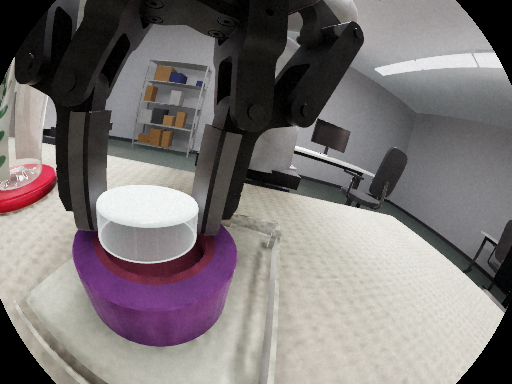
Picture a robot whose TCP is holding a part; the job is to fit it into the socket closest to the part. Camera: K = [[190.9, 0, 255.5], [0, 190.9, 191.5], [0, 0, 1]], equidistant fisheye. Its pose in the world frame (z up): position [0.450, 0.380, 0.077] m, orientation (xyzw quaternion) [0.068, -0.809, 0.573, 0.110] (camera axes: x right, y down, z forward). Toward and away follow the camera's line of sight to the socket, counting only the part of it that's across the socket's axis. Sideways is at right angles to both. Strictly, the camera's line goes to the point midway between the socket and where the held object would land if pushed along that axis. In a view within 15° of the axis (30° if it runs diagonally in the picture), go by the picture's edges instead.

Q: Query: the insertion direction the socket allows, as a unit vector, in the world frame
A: [0.00, 0.00, -1.00]
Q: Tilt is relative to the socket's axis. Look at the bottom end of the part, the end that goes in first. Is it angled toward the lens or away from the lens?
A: toward
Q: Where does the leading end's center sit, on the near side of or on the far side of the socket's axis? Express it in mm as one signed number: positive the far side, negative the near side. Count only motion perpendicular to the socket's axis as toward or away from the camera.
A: -4
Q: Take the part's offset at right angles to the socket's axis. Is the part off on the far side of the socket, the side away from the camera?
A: No
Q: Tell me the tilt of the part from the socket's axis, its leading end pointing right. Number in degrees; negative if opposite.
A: 0.0
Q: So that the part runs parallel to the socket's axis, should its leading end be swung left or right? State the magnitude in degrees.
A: 0.0°
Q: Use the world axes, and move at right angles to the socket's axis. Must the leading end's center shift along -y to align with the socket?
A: yes
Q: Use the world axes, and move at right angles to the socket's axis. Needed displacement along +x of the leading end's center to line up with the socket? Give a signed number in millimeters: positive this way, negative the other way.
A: -1
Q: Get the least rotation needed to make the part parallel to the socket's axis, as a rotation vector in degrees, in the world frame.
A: [-6, -3, 0]
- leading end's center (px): (147,232)
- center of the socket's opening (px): (154,235)
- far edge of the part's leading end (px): (148,212)
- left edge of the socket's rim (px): (102,233)
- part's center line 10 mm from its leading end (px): (147,206)
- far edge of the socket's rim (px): (153,209)
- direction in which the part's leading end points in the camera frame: [-0.20, 0.95, 0.23]
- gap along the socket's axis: 4 mm
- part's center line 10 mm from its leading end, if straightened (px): (147,208)
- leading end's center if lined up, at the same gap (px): (154,227)
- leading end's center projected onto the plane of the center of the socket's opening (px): (147,241)
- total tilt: 6.5°
